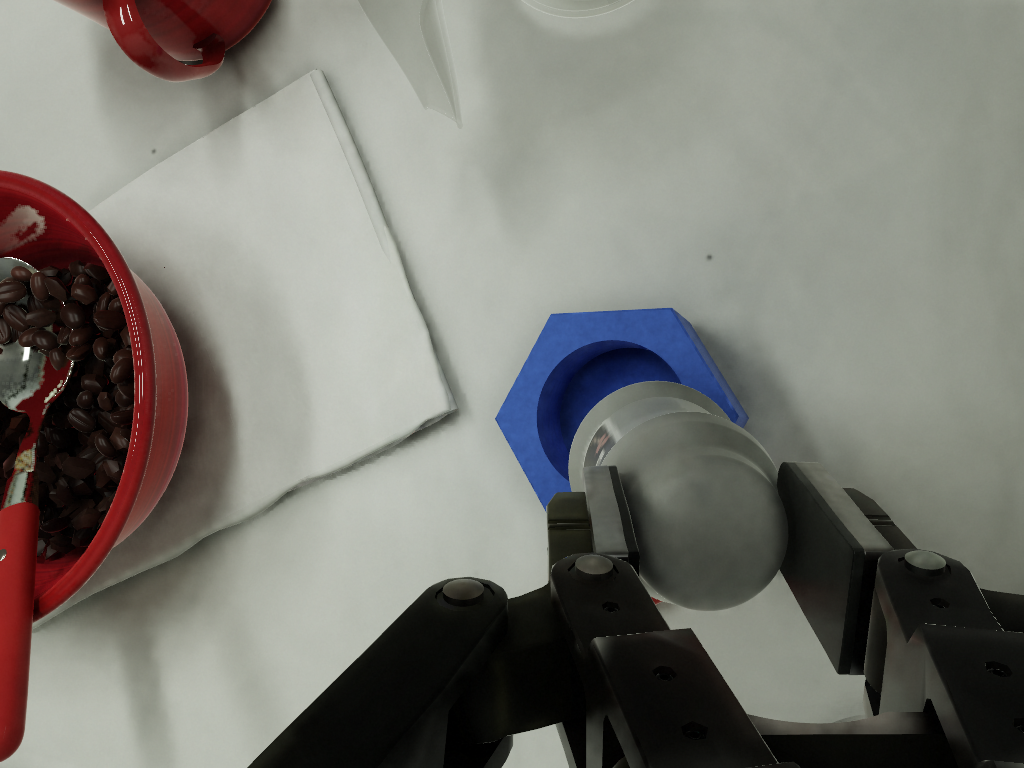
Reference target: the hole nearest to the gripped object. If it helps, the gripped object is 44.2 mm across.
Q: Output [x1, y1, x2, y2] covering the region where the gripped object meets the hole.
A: [400, 160, 950, 710]
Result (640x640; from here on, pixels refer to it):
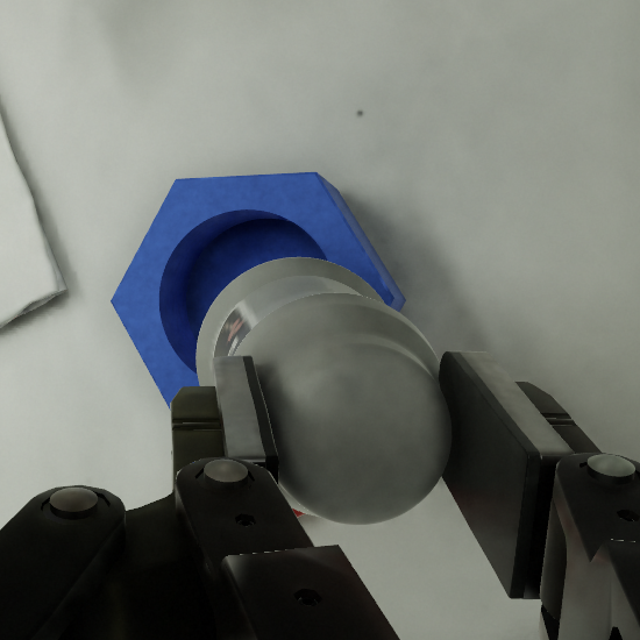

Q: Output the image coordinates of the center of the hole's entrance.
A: (245, 299)

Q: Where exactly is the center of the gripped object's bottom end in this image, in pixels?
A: (296, 357)

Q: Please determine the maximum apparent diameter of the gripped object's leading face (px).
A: 203

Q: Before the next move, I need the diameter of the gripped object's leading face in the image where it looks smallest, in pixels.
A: 198

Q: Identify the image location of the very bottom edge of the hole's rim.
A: (245, 390)

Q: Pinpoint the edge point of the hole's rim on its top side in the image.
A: (244, 209)

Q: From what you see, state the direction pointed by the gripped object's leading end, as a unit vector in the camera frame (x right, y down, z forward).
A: [0.02, -0.08, 1.00]

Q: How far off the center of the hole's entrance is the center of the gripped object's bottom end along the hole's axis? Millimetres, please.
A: Hard to tell when looking along the axis: about 17 to 44 mm. A side view would help.

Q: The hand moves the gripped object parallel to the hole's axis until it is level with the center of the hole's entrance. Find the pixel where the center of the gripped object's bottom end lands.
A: (314, 353)

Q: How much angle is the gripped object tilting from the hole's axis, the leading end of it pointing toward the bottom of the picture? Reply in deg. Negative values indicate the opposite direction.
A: -7.9

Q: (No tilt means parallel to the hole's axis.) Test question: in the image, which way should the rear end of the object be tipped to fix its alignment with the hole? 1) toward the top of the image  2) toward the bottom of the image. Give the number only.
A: 1

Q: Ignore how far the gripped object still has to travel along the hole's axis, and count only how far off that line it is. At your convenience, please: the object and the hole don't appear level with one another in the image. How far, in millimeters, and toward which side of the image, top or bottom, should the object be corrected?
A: Toward the top, 13.0 mm

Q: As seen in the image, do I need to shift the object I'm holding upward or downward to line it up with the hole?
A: upward

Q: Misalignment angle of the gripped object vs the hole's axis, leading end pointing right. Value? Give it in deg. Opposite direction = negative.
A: -17.9

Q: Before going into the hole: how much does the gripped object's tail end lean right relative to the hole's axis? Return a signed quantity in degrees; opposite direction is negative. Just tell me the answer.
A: 17.9
